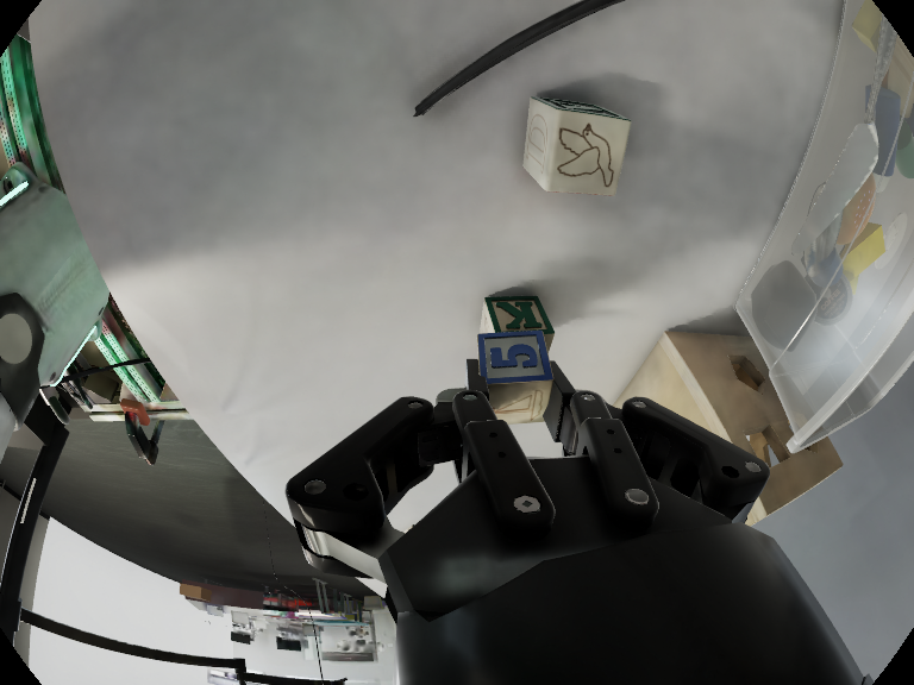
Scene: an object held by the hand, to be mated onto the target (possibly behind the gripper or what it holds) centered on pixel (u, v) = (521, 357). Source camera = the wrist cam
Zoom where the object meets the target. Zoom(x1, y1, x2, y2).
zoom(410, 260, 580, 430)
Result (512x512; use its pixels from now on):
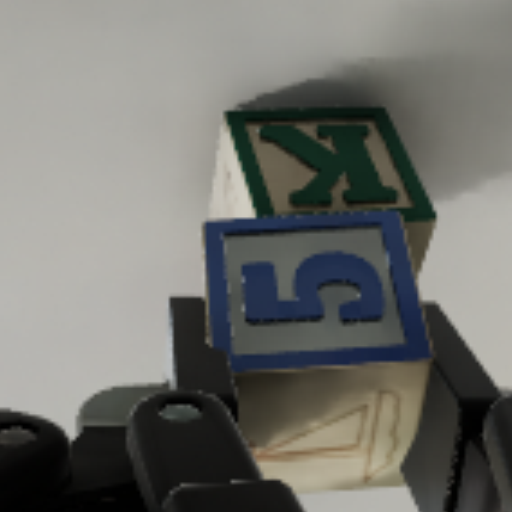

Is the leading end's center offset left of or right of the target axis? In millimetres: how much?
Left, 5.1 mm

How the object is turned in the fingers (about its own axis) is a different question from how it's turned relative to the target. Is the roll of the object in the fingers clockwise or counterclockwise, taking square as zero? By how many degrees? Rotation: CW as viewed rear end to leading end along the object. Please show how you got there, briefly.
Across its leading end, its midline runs from (204, 289) to (391, 278)
Square in the fingers, that would run from (204, 282) to (390, 285)
So it's rolled about 6° counterclockwise
Answer: Counterclockwise, 6 deg

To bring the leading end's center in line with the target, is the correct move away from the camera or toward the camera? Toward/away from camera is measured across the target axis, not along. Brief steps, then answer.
Leading end at (298, 283), target at (334, 291)
Gap along the axis ≈ 2.3 mm
Pushed straight on, it lands at (295, 273)
Its miss has a component of 29.9 px toward the camera
Scale that way ≈ 4.0 px/mm
Offset = 29.9 / 4.0 = 7.5 mm
Answer: Away

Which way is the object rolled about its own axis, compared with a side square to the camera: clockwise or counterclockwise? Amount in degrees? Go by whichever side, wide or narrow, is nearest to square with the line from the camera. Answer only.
Clockwise, 7 deg

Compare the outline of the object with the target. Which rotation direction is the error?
Counterclockwise
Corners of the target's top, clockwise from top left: (259, 228), (441, 218), (398, 345), (234, 359)
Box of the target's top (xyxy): [234, 218, 441, 359]
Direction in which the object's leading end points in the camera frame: [0.00, -0.71, 0.70]
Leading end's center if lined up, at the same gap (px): (338, 302)
